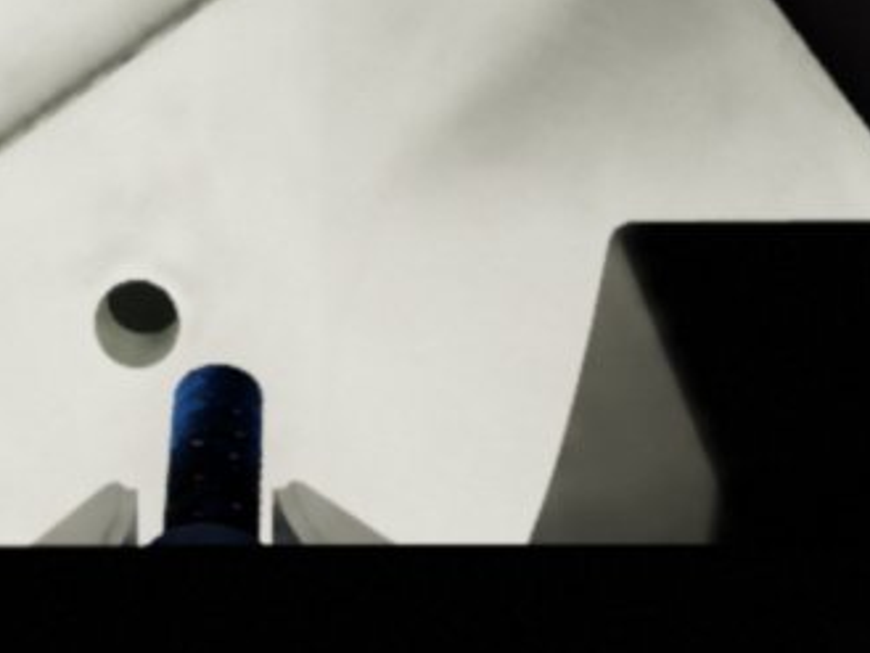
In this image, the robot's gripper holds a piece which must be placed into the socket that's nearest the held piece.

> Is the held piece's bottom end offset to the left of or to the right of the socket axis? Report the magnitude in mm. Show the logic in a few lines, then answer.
Leading end at [218, 395], socket at [137, 323]
Gap along the axis ≈ 26.9 mm
Pushed straight in, it lands at [223, 325]
Its miss has a component of 86.4 px to the right
Scale that way ≈ 9.45 px/mm
Offset = 86.4 / 9.45 = 9.1 mm
=> 9.1 mm right
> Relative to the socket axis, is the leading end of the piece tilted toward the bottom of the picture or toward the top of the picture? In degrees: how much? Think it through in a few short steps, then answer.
Leading end at [218, 395]
10 mm back along its center line: [214, 480]
If it were straight, that would be at [216, 427]
The difference has a component of 57.3 px toward the bottom of the picture
At about 12.22 px/mm, that's 57.3 / 12.22 = 4.7 mm
Its rear end leans asin(4.7 / 10) = 28° that way, so its leading end points toward the top of the picture
=> 28° up
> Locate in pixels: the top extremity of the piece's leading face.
[217, 359]
